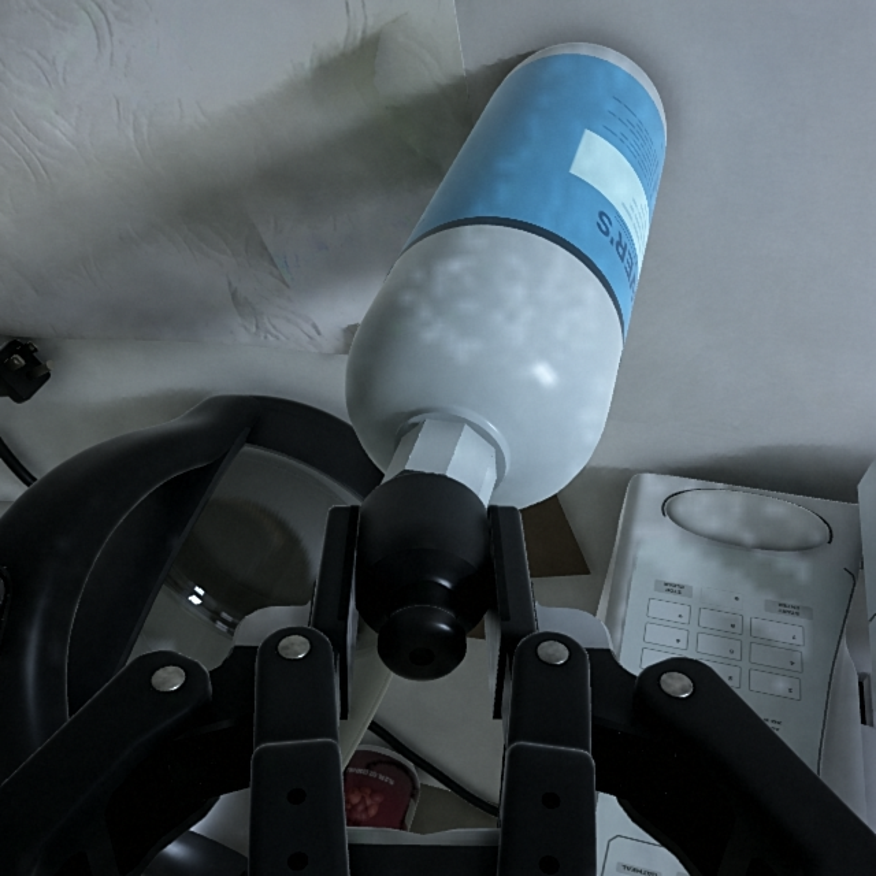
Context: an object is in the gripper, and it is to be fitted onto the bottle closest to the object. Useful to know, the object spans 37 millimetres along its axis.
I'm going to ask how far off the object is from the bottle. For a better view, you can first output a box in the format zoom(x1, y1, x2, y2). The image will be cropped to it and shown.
zoom(260, 430, 570, 740)
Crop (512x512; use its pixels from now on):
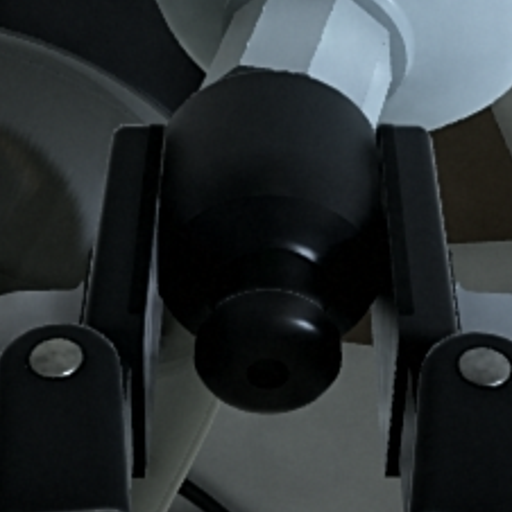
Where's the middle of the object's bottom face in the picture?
x=269, y=156
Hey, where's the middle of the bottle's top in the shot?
x=280, y=129
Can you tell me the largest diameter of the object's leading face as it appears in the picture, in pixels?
222 px
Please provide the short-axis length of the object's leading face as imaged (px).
174 px
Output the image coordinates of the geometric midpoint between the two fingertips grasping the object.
x=269, y=181
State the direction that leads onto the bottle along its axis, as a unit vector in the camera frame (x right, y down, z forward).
[0.27, -0.65, 0.71]
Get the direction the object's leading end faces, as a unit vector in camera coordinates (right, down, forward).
[-0.01, -0.54, 0.84]
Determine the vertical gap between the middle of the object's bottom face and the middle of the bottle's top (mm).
5 mm
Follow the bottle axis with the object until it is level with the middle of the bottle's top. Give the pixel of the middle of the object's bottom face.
x=280, y=129
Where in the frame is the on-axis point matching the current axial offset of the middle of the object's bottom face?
x=269, y=156
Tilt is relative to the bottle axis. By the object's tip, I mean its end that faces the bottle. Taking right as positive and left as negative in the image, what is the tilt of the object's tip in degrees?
-13°
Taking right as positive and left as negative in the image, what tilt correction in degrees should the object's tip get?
13°
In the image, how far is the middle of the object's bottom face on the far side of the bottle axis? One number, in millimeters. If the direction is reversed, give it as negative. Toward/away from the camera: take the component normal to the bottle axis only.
0
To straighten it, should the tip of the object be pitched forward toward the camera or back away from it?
The tip should be pitched forward toward the camera.
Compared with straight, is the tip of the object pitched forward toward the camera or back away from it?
The tip is pitched back away from the camera.
